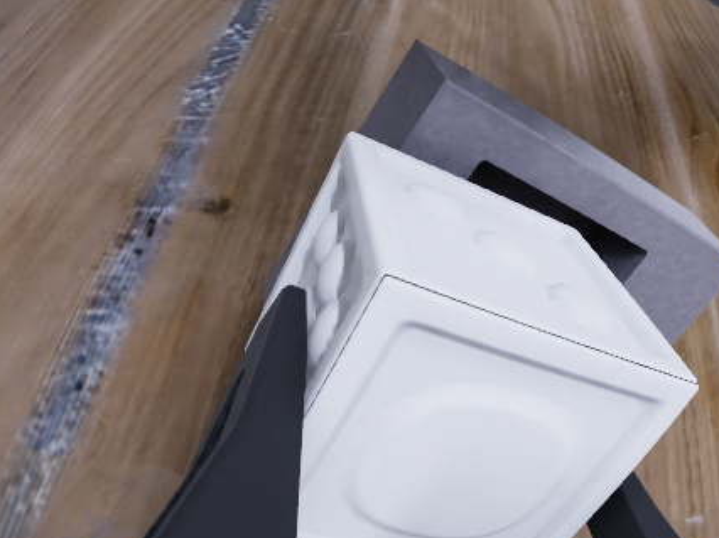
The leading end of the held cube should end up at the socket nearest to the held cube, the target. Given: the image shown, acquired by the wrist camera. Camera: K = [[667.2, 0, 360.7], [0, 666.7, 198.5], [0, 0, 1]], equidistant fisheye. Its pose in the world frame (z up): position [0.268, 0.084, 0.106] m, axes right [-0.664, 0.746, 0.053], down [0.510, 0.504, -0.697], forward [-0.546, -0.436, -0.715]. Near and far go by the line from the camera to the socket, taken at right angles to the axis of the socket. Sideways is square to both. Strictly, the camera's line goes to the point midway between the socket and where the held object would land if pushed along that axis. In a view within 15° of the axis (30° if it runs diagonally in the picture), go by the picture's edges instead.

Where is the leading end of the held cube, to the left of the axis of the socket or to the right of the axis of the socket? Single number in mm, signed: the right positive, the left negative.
-18.7
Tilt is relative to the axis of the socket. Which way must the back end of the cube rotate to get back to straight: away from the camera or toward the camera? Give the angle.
Away from the camera, 6°
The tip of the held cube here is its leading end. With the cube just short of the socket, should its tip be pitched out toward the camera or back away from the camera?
Out toward the camera
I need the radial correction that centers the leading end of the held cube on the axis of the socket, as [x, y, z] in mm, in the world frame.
[-16.6, 19.3, -10.9]
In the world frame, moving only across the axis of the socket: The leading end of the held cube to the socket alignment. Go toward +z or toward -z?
-z
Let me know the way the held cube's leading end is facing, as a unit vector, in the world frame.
[-0.64, -0.67, -0.38]
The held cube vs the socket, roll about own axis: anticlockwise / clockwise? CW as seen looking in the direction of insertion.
anticlockwise
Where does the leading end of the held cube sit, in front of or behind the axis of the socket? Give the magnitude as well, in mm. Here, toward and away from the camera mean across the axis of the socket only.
20.5 mm in front
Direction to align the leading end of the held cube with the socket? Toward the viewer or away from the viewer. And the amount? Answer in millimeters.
20.5 mm away
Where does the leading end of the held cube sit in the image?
[409, 291]
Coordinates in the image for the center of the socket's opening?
[505, 299]
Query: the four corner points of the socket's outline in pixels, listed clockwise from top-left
[482, 158], [649, 252], [519, 402], [349, 344]
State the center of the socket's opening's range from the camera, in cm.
15.9 cm
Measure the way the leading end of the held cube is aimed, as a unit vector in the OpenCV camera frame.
[-0.09, -0.40, 0.91]
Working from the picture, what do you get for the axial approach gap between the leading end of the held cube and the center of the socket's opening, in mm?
9.2
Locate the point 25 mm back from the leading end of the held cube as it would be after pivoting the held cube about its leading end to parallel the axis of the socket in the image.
[435, 374]
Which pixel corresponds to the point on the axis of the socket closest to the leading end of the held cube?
[517, 323]
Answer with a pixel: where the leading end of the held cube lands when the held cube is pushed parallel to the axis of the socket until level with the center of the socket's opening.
[402, 266]
